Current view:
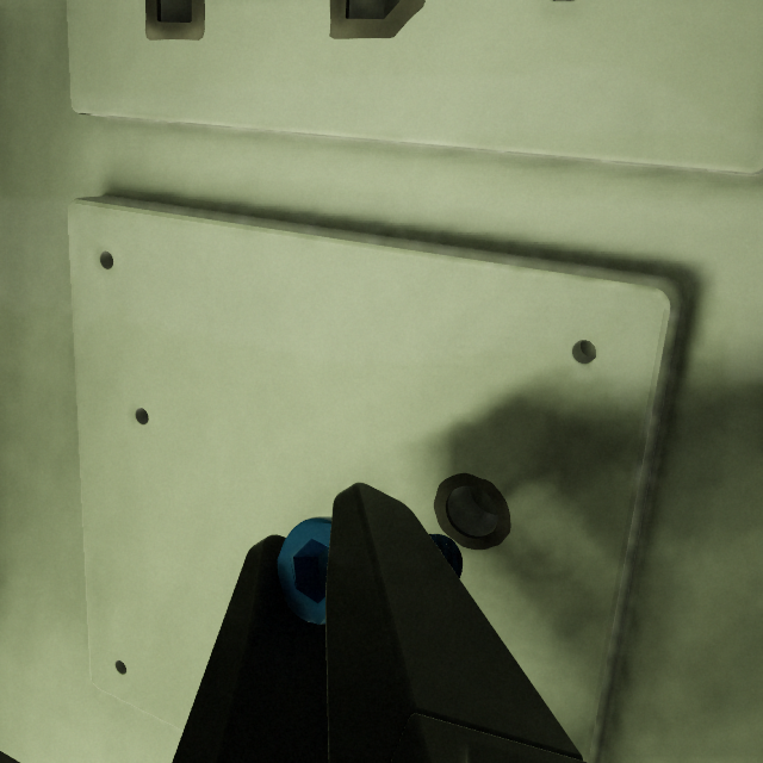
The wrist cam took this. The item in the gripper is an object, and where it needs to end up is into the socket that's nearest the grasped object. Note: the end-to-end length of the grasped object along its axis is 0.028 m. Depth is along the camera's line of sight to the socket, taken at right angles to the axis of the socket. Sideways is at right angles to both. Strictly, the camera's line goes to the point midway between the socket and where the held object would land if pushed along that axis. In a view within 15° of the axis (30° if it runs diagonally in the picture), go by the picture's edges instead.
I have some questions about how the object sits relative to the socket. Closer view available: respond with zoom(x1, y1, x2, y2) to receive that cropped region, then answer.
zoom(380, 440, 570, 630)
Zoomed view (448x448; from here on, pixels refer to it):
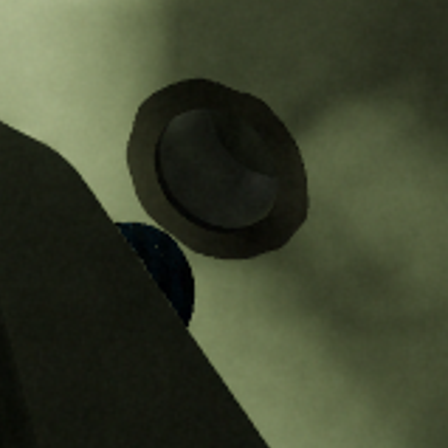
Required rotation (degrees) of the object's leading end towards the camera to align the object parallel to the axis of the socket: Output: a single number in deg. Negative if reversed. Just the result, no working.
10
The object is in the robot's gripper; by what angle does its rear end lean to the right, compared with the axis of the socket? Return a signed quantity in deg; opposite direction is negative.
-21
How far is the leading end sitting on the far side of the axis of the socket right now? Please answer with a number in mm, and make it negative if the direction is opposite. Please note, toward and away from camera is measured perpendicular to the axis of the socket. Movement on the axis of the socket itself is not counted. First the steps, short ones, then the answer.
Leading end at (141, 288), socket at (215, 171)
Gap along the axis ≈ 9.0 mm
Pushed straight in, it lands at (196, 231)
Its miss has a component of 55.6 px further from the camera
Scale that way ≈ 12.53 px/mm
Offset = 55.6 / 12.53 = 4.4 mm
=> 4.4
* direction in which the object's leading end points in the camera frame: [0.61, 0.14, 0.78]
